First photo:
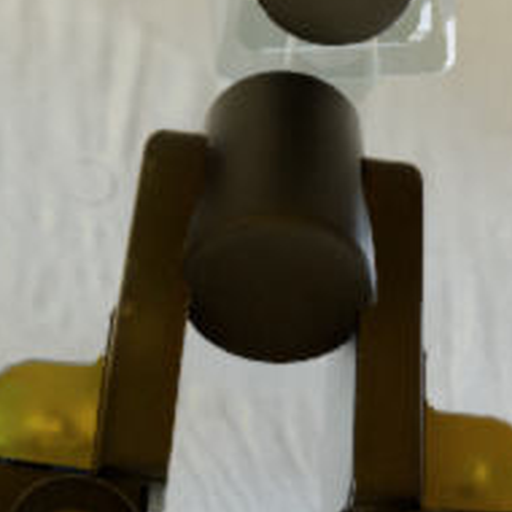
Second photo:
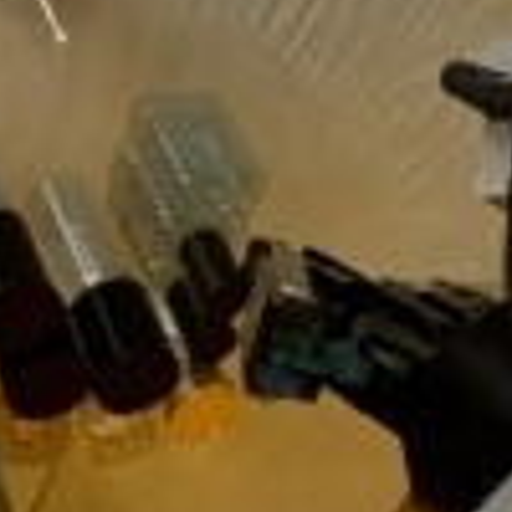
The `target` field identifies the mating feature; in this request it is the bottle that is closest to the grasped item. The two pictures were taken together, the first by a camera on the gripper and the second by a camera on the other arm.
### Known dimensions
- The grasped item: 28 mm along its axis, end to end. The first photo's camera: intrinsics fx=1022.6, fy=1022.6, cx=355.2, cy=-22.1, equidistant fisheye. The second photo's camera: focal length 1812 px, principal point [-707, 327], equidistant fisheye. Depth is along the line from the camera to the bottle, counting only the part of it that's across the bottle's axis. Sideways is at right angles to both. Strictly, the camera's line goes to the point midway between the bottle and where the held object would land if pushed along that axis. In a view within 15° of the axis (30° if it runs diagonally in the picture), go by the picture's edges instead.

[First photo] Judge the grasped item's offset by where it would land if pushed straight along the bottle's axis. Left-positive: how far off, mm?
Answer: 6.0 mm

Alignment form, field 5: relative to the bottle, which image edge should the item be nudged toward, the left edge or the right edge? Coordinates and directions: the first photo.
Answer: Right edge

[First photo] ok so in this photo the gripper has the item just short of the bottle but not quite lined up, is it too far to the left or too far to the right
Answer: too far to the left

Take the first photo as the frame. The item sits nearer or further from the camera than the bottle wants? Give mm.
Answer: Nearer, 0.8 mm.

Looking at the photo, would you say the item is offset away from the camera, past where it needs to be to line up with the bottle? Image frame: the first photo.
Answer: No

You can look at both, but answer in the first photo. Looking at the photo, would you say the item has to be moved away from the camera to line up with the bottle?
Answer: Yes
